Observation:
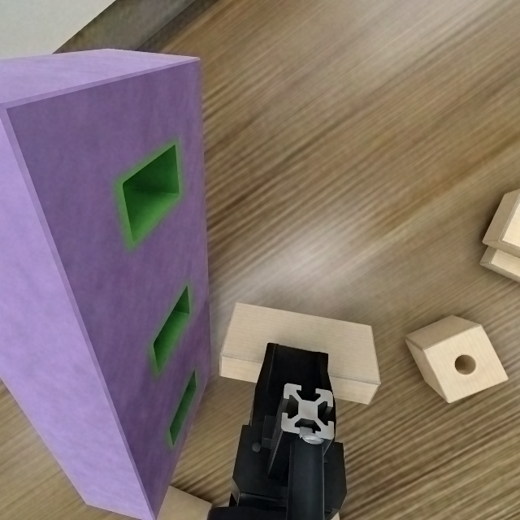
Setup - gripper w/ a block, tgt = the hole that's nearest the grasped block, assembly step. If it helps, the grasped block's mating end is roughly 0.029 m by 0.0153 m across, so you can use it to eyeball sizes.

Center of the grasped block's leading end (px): [227, 337]
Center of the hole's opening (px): [173, 326]
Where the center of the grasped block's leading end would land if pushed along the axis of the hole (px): [188, 329]

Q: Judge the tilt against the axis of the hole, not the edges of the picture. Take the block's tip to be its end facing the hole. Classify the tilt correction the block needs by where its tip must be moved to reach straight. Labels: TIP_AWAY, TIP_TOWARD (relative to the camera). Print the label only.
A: TIP_AWAY

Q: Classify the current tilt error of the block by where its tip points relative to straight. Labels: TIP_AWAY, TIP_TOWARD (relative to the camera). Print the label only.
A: TIP_TOWARD

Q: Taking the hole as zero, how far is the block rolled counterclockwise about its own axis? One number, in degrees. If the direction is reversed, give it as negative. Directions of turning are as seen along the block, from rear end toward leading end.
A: 0

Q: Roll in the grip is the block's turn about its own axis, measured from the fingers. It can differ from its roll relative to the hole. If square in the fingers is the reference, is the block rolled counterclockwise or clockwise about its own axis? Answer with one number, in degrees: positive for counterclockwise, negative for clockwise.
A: -2

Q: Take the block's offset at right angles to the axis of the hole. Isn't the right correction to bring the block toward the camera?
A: Yes

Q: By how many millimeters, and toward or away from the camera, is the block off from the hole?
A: 19.1 mm away from the camera.
